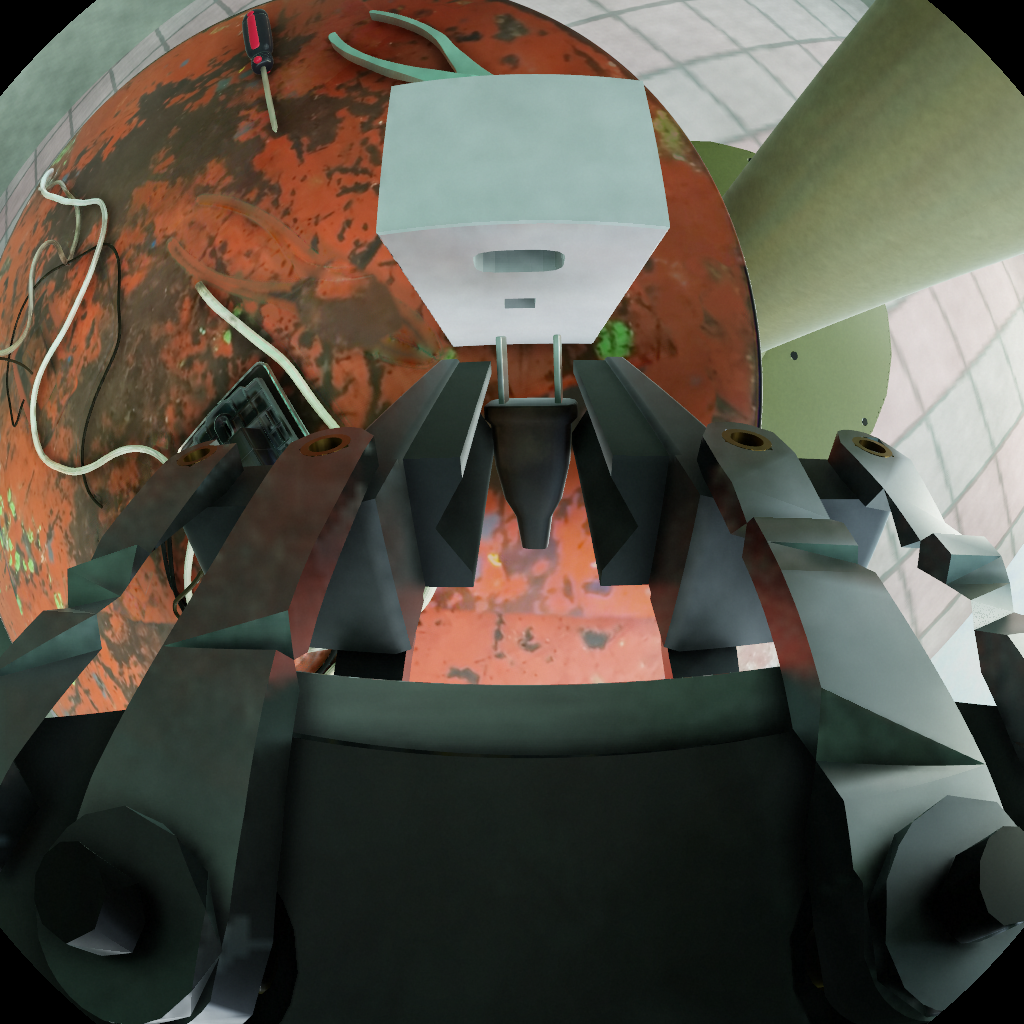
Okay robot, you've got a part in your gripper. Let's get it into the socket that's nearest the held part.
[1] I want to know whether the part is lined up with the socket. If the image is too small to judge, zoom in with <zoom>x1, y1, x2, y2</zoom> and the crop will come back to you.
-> <zoom>230, 120, 790, 680</zoom>
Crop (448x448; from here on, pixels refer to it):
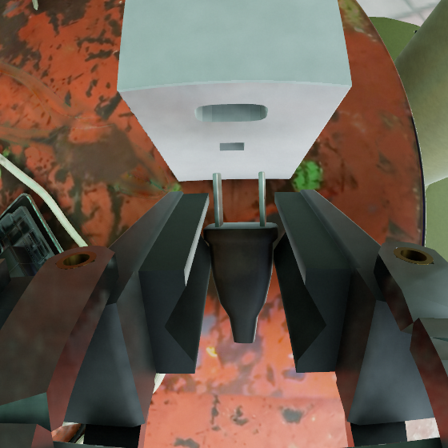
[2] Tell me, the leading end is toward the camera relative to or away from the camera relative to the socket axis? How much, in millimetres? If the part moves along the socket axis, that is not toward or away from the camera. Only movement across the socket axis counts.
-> toward, 4.4 mm
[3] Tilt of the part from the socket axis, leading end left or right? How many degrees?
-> left, 0.6°
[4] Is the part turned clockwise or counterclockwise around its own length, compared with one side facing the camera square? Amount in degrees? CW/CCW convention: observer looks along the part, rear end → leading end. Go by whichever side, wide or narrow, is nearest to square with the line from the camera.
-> counterclockwise, 7.9°
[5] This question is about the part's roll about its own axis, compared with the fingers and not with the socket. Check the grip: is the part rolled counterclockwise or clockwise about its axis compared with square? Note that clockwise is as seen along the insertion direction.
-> counterclockwise
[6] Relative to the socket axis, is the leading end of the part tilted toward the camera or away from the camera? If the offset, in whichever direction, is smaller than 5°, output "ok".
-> toward
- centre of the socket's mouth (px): (231, 113)
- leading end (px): (239, 171)
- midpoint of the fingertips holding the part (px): (242, 228)
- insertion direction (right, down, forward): [-0.02, -0.99, -0.13]
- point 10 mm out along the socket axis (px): (232, 142)
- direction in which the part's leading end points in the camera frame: [-0.04, -0.92, -0.38]
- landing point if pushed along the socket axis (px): (236, 107)
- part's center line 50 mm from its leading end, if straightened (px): (242, 342)
